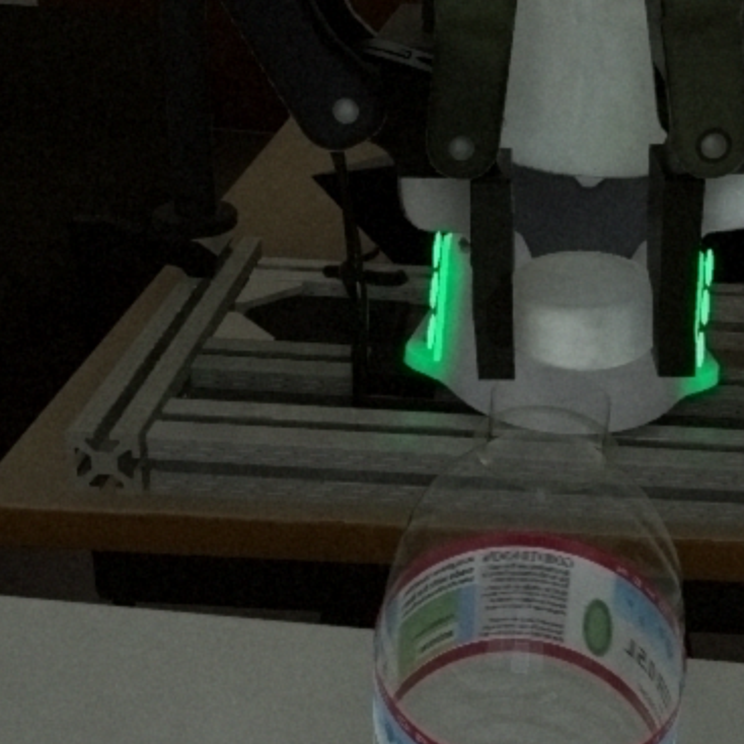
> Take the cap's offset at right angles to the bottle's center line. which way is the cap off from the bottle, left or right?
right
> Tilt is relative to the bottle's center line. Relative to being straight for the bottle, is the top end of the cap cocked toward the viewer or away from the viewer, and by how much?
Toward the viewer, 2°
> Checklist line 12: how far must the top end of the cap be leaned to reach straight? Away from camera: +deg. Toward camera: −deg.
2°
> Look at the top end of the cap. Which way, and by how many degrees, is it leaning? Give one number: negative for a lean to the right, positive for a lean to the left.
+5°
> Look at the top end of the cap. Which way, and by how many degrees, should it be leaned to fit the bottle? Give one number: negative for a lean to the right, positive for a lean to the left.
-5°
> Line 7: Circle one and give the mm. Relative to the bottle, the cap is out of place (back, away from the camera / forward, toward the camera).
Back, away from the camera, 7.8 mm
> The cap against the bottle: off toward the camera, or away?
away
